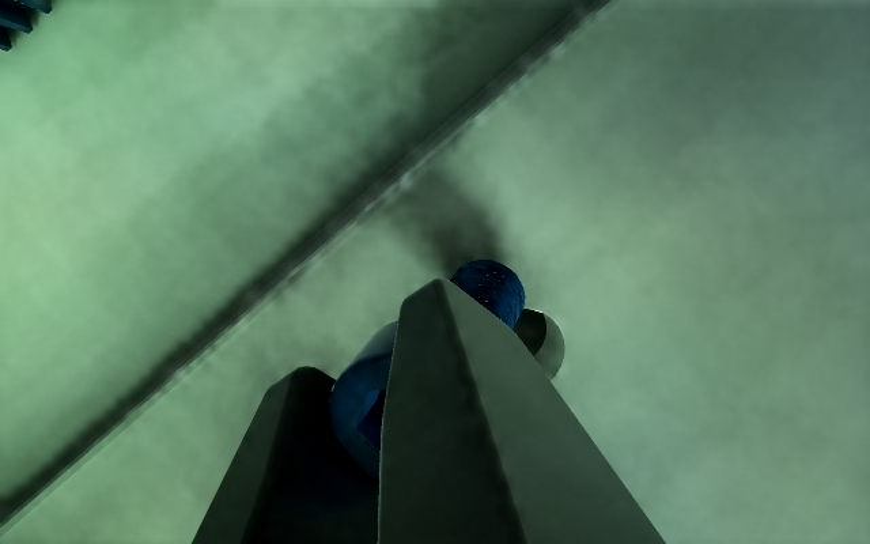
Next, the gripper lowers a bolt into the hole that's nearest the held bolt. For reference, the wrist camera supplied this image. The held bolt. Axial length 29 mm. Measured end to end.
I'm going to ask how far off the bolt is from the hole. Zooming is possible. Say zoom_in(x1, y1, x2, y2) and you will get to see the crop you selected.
zoom_in(300, 140, 650, 490)
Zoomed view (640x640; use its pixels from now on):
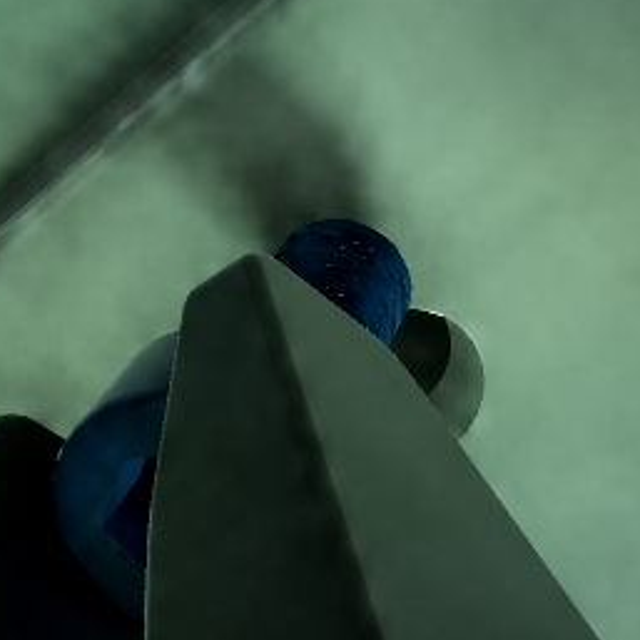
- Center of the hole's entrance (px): [408, 383]
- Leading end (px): [343, 281]
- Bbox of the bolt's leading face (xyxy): [274, 215, 412, 345]
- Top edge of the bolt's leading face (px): [338, 214]
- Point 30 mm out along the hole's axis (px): [485, 505]
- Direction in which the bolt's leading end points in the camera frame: [0.30, -0.36, 0.88]
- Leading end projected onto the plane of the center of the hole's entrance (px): [338, 273]
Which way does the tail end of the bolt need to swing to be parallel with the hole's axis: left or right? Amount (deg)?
Right, 19.0 degrees
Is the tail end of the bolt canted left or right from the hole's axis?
Left
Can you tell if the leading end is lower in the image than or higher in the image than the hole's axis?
Higher
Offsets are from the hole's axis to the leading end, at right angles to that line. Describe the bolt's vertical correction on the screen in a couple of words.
Move it down
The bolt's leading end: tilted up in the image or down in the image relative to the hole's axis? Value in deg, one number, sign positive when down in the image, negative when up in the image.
-15.4
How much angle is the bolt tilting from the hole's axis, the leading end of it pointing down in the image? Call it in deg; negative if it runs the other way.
-15.4
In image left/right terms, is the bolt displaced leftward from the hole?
Yes
